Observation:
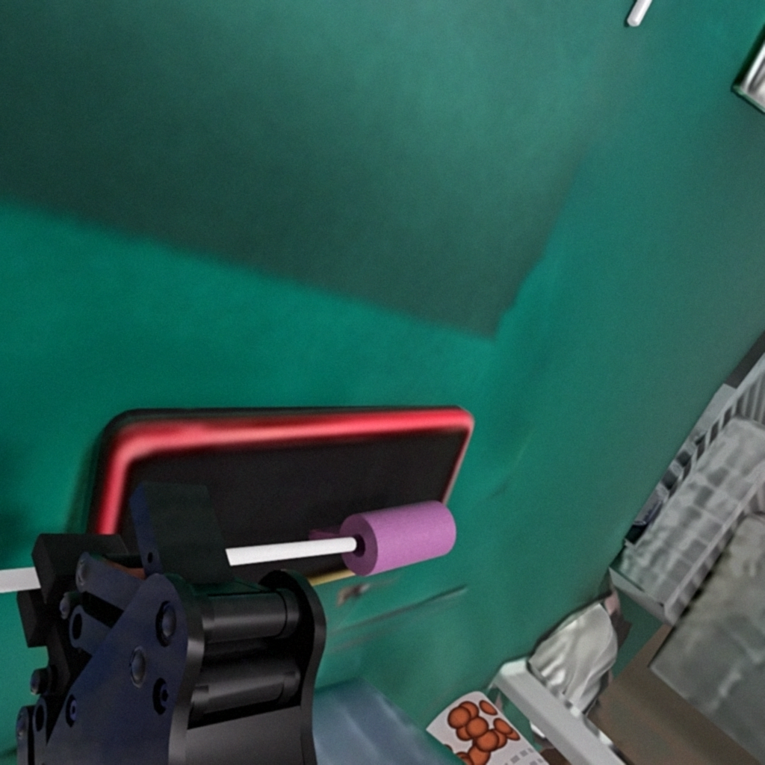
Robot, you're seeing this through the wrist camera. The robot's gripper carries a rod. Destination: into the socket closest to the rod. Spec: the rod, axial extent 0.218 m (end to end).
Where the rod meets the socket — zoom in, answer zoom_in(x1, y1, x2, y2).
zoom_in(270, 500, 370, 600)
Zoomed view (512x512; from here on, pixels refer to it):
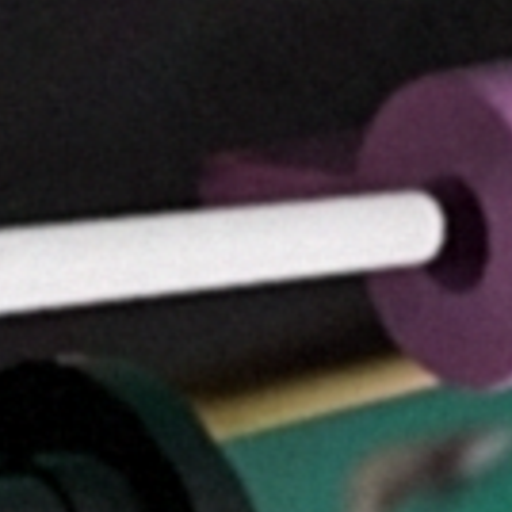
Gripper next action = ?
Tilt the rod's back end 4 deg toward the bottom of the picture and 10 deg further from the camera, pivoting on its leading end. Then slide it straight in.
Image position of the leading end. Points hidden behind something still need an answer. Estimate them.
(422, 226)
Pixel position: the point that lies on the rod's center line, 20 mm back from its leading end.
(221, 247)
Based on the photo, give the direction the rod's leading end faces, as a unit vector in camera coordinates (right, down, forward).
[0.63, 0.12, 0.77]
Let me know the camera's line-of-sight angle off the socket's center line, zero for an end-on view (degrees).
51
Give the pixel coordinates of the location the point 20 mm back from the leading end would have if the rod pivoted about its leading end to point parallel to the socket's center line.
(191, 277)
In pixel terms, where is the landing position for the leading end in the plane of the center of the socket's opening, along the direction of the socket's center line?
(446, 220)
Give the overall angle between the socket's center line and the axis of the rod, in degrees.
11
